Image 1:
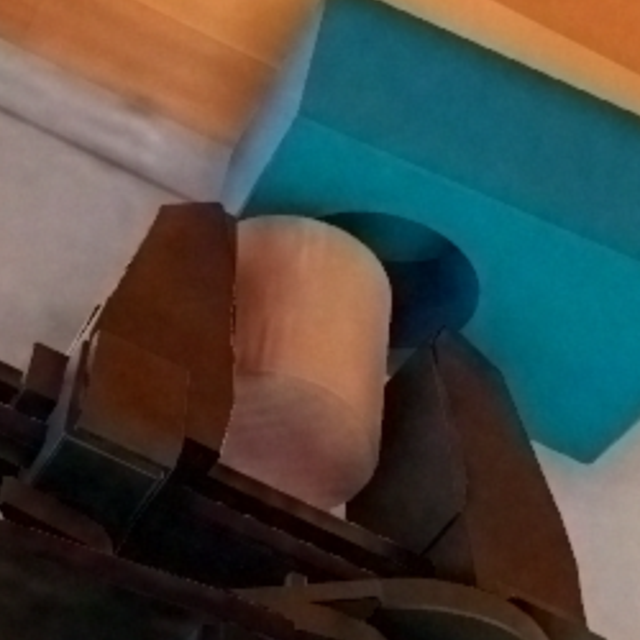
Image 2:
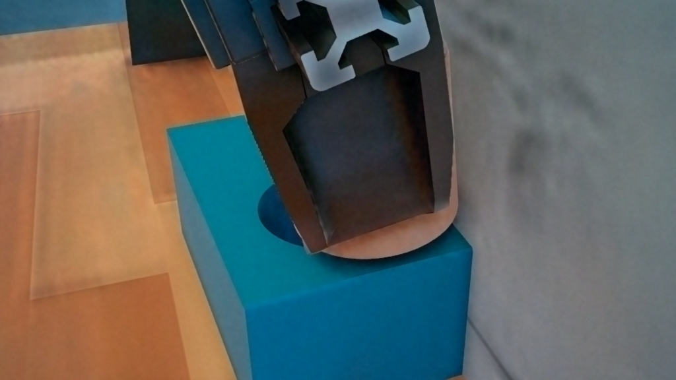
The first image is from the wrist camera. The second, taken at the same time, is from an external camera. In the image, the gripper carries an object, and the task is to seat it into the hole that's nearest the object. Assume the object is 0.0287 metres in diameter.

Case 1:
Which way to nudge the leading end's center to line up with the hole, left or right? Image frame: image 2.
Left
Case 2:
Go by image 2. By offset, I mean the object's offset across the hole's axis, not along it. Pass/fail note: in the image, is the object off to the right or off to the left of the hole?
Off to the right
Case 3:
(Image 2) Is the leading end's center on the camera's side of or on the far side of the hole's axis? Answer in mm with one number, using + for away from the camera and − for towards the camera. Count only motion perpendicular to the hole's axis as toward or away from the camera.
-9.4
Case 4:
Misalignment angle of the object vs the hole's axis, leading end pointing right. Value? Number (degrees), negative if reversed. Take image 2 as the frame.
6
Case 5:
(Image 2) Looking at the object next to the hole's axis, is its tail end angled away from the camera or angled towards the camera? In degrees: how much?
1 degree towards
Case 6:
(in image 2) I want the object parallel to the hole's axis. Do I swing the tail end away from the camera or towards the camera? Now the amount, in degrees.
1 degree away
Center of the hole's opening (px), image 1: [375, 283]
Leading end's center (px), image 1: [289, 288]
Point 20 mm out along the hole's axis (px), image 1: [355, 395]
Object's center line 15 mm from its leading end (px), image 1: [277, 367]
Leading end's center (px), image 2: [375, 210]
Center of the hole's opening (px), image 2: [336, 204]
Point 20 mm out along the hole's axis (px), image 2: [333, 107]
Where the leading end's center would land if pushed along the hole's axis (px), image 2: [375, 231]
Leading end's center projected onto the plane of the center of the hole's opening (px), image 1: [295, 264]
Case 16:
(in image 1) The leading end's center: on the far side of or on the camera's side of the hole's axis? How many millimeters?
0.3 mm to the camera's side
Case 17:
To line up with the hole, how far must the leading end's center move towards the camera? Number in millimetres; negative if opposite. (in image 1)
-0.3
